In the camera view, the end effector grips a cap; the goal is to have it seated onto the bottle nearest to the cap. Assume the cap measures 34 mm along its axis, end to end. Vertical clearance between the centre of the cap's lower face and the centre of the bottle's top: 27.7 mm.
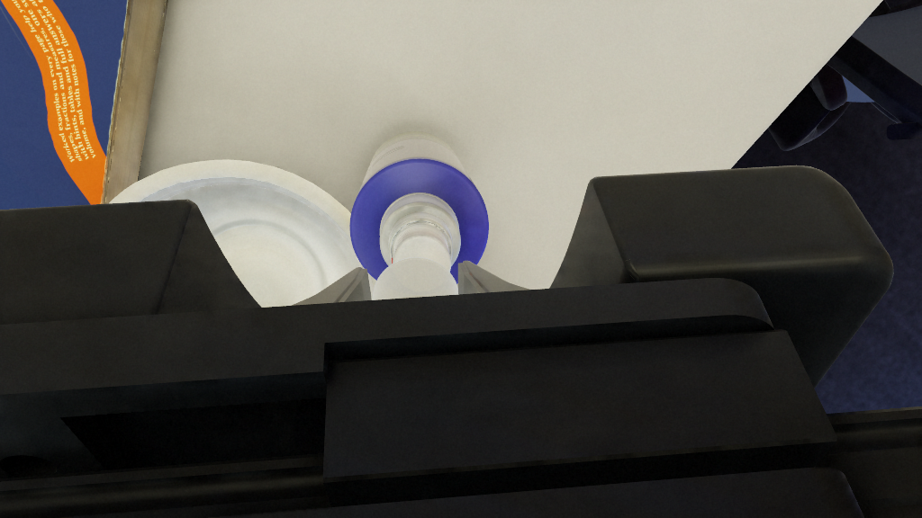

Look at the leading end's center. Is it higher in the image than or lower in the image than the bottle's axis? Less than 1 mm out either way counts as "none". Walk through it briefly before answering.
Leading end at (416, 298), bottle at (421, 264)
Gap along the axis ≈ 27.7 mm
Pushed straight on, it lands at (414, 270)
Its miss has a component of 6.1 px down in the image
Scale that way ≈ 3.28 px/mm
Offset = 6.1 / 3.28 = 1.9 mm
Answer: lower

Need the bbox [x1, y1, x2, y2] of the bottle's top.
[392, 235, 451, 292]

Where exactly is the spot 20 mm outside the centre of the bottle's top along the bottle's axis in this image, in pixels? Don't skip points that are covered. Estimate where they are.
(423, 283)

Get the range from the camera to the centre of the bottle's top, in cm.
20.8 cm

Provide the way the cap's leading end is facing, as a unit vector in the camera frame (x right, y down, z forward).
[-0.07, -0.24, 0.97]
